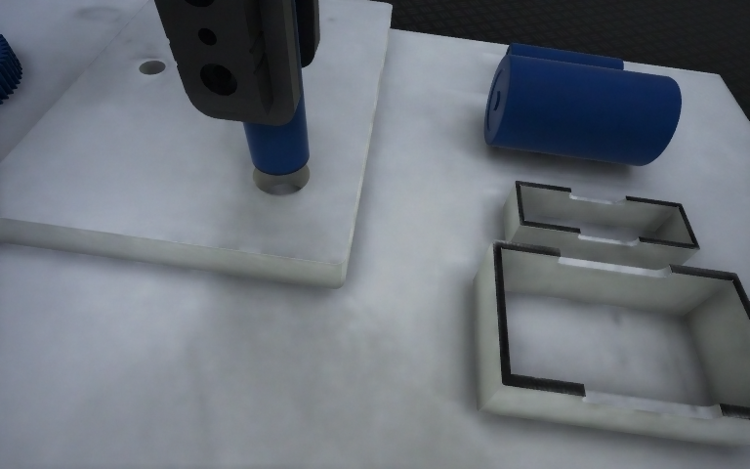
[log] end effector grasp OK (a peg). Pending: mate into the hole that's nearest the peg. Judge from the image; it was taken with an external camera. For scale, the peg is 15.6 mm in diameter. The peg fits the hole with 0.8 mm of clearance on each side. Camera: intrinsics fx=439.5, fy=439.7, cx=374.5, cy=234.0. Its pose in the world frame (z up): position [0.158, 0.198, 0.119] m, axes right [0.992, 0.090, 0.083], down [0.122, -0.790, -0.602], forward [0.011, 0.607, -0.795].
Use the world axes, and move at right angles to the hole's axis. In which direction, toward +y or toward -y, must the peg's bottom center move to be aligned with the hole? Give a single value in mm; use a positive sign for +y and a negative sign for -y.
7.5

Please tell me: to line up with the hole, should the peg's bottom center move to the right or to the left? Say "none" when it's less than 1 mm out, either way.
none

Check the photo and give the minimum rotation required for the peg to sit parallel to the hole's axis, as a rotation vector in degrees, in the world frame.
[0, 2, 0]

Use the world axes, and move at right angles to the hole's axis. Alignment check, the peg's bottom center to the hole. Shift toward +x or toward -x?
-x

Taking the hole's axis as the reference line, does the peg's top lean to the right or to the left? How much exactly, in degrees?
left, 2 degrees

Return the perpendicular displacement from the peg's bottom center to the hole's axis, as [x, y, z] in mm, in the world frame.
[-2.8, 7.5, 0.0]

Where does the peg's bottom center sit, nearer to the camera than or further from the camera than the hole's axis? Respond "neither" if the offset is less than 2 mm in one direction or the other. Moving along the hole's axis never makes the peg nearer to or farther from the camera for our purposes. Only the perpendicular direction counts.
nearer

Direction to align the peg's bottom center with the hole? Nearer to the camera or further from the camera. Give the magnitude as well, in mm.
further, 8.0 mm
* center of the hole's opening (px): (281, 174)
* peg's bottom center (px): (280, 156)
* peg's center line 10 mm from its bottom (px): (276, 127)
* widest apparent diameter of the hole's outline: 57 px
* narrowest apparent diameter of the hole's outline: 39 px
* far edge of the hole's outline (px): (279, 154)
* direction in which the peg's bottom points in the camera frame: [-0.05, 0.60, 0.80]
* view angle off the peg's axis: 48 degrees
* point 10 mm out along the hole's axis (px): (278, 149)
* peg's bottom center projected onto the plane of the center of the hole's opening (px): (285, 192)
